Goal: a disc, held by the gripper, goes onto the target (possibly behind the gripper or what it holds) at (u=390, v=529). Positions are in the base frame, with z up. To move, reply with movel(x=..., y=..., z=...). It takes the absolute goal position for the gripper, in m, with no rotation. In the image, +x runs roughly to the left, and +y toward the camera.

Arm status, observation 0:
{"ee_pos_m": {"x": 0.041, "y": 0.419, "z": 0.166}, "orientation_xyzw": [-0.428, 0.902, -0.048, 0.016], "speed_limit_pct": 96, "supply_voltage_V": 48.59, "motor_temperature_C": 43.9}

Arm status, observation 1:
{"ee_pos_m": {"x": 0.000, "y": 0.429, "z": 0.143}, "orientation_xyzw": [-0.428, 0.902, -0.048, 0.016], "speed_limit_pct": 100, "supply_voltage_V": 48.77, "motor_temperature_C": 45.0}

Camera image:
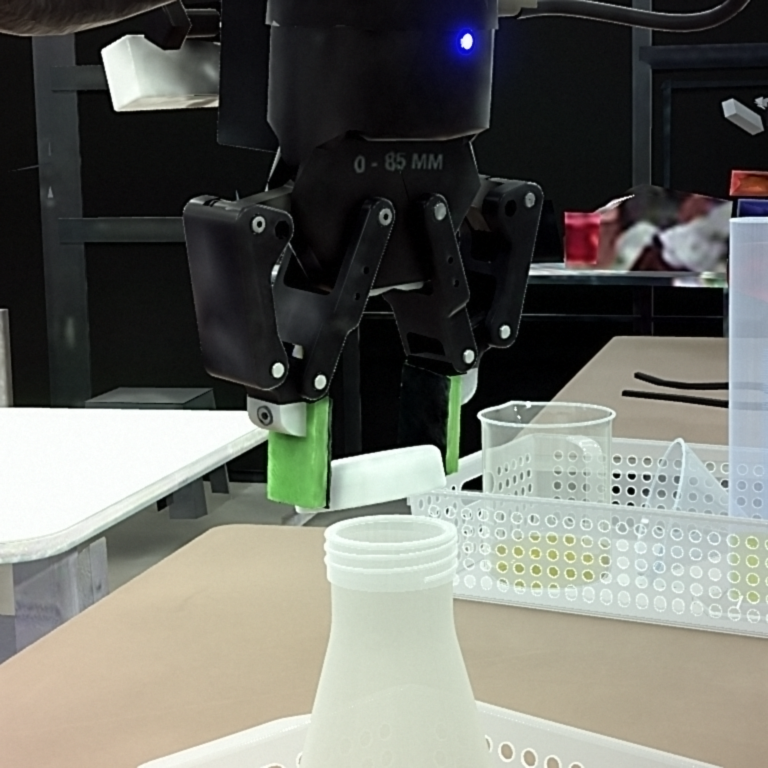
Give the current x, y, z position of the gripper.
{"x": 0.000, "y": 0.429, "z": 0.143}
